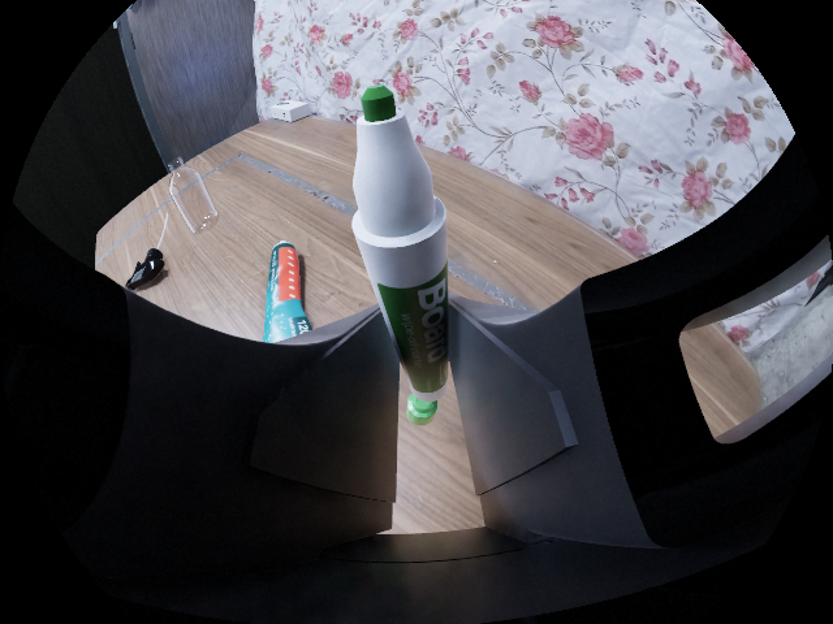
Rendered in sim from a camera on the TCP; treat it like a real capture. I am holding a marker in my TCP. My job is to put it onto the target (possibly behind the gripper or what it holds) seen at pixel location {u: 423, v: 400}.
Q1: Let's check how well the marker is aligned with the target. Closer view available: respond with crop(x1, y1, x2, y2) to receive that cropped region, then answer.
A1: crop(380, 280, 520, 420)
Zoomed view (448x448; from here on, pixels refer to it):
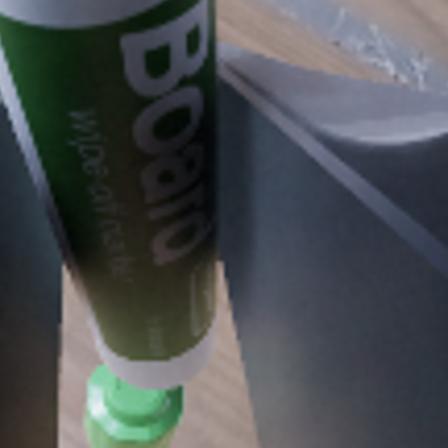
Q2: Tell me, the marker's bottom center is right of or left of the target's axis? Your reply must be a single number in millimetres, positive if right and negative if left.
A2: 1.0
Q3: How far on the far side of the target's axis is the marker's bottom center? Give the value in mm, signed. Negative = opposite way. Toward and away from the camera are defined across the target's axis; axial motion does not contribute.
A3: 2.1
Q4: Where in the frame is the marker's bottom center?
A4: (156, 334)
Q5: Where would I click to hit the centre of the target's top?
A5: (138, 384)
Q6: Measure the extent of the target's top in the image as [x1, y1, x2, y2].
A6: [106, 354, 171, 415]
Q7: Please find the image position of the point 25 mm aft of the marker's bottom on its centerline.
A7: (144, 265)
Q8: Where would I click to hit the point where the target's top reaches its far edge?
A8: (145, 354)
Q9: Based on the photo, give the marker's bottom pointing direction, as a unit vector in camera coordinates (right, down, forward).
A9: [0.10, 0.55, 0.83]
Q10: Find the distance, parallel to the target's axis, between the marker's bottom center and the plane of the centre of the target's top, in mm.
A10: 20.5 mm
